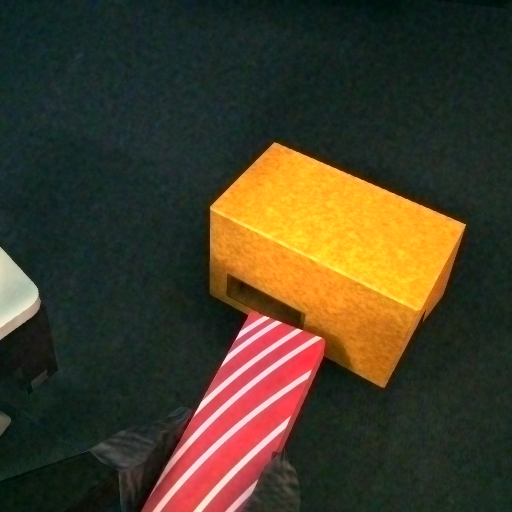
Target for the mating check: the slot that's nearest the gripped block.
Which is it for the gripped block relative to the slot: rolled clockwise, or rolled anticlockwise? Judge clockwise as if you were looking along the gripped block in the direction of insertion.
Anticlockwise
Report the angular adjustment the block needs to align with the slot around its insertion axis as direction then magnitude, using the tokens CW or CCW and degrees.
CW 3.7
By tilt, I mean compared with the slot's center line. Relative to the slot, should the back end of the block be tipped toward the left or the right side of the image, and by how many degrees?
Toward the left side, 7.6 degrees
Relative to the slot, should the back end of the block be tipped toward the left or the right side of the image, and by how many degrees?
Toward the left side, 7.6 degrees
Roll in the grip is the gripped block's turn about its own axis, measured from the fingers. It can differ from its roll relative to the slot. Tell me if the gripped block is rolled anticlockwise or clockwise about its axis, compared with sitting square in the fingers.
Clockwise
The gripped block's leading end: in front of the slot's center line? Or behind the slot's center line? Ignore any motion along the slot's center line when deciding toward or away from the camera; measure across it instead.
In front
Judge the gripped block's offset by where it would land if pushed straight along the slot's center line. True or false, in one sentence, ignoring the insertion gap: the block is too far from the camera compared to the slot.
False, it is not too far from the camera.
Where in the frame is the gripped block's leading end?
(288, 331)
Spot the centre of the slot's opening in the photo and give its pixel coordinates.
(264, 304)
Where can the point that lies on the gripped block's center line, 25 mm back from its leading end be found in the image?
(254, 399)
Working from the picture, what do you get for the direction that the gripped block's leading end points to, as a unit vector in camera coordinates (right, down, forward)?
[0.41, -0.70, 0.58]
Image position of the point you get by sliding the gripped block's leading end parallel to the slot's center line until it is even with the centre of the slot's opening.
(298, 316)
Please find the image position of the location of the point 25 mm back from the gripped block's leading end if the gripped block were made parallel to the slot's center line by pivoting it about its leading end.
(245, 392)
